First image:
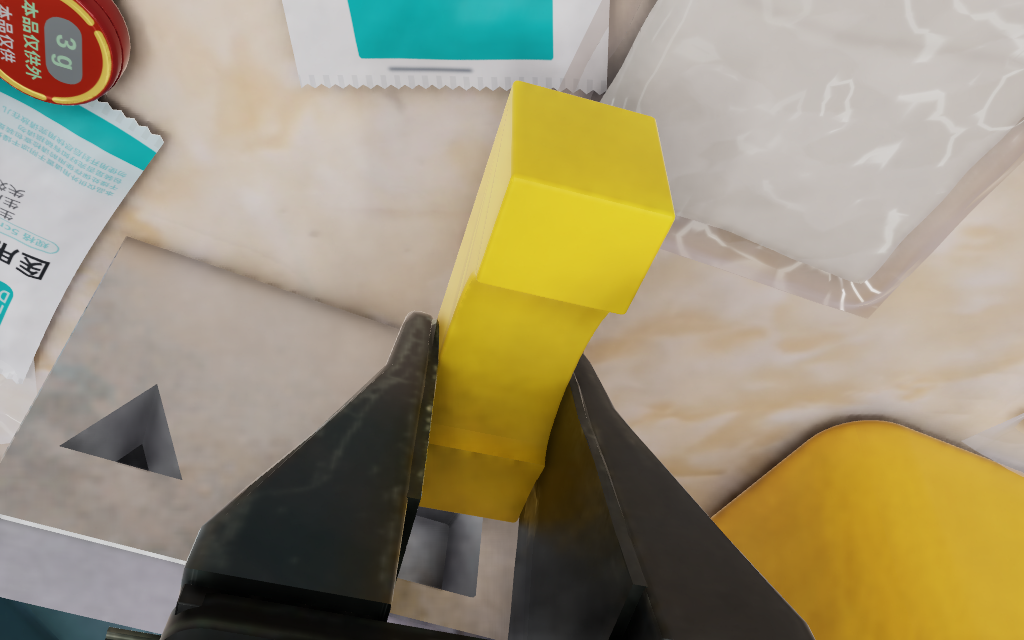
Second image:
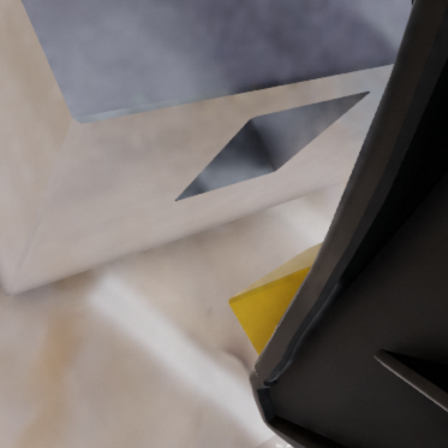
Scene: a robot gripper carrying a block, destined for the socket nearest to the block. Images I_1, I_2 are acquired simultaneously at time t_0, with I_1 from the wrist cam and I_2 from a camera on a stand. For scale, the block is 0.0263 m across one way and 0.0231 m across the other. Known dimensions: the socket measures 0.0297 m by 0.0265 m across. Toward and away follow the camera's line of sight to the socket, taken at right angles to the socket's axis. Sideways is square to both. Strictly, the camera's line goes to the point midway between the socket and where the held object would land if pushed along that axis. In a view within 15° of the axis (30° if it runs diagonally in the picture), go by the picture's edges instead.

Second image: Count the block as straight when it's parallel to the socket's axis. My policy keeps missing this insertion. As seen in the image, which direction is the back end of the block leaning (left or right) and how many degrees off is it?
Right, 4 degrees
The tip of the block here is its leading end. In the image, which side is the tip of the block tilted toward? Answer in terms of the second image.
Left
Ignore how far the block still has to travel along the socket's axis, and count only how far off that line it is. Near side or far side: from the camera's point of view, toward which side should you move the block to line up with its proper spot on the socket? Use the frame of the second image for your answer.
Near side
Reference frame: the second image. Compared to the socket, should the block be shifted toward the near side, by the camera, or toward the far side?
Toward the near side, 1.8 mm.
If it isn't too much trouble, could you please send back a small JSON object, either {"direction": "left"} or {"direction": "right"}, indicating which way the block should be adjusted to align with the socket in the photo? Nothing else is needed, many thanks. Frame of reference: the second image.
{"direction": "right"}
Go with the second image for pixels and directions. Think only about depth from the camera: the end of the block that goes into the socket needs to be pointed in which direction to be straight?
Away from the camera
